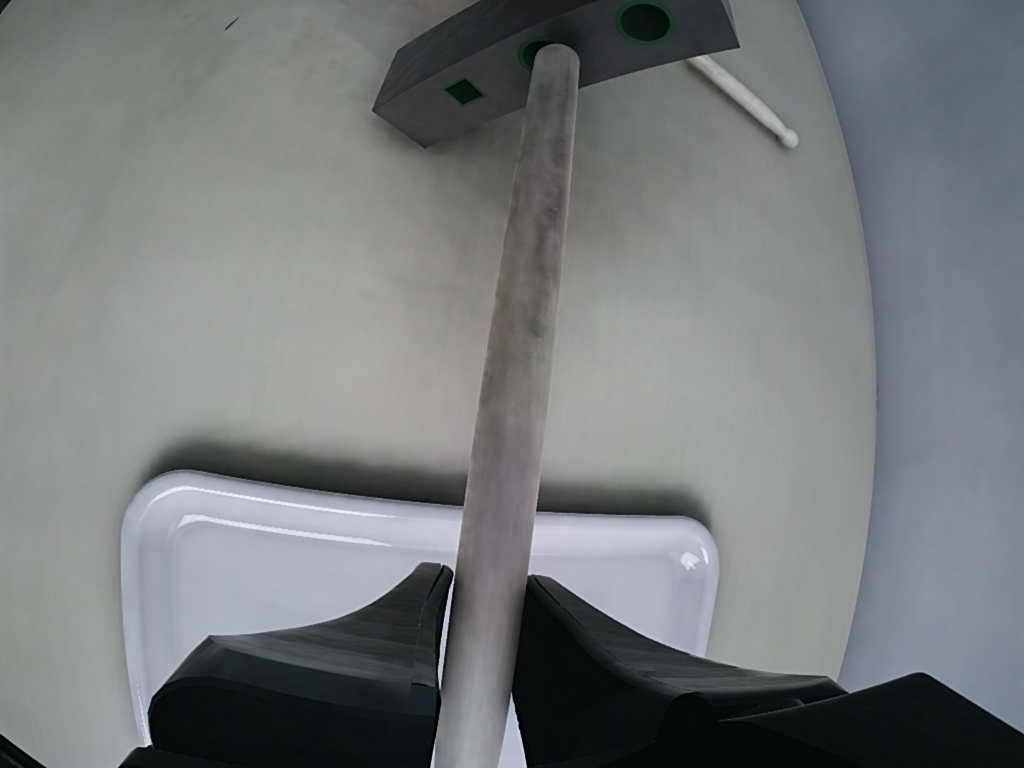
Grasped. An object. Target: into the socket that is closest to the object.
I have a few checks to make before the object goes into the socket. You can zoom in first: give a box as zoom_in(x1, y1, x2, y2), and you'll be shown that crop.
zoom_in(450, 0, 640, 190)
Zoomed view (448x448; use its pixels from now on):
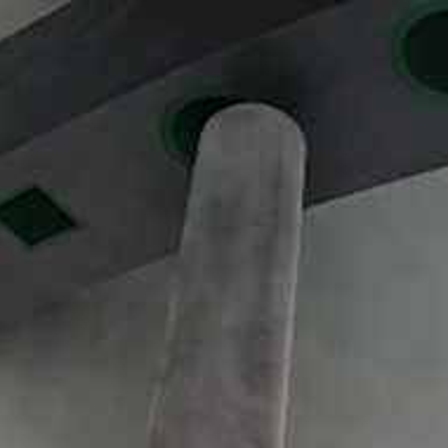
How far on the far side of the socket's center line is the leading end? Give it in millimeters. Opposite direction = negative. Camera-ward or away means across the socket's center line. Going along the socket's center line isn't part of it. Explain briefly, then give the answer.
Leading end at (253,135), socket at (224,134)
Gap along the axis ≈ 6.5 mm
Pushed straight in, it lands at (258,108)
Its miss has a component of 31.0 px to the near side
Scale that way ≈ 4.98 px/mm
Offset = 31.0 / 4.98 = 6.2 mm
=> -6.2
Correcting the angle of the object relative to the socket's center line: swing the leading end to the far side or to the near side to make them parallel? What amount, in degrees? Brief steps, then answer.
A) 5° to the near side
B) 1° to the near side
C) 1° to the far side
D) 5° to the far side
Leading end at (253,135)
50 mm back along its center line: (221,388)
If it were straight, that would be at (211,410)
The difference has a component of 21.8 px to the near side
At about 5.07 px/mm, that's 21.8 / 5.07 = 4.3 mm
Its tail end leans asin(4.3 / 50) = 5° that way, so its leading end points to the far side
=> A
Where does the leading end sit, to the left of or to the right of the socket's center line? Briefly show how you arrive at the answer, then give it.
Leading end at (253,135), socket at (224,134)
Gap along the axis ≈ 6.5 mm
Pushed straight in, it lands at (258,108)
Its miss has a component of 29.4 px right
Scale that way ≈ 7.04 px/mm
Offset = 29.4 / 7.04 = 4.2 mm
=> right
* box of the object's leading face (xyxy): [204, 97, 303, 172]
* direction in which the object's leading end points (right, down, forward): [0.13, -0.96, 0.26]
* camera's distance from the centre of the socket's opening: 17.5 cm
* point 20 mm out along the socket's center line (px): (207,224)
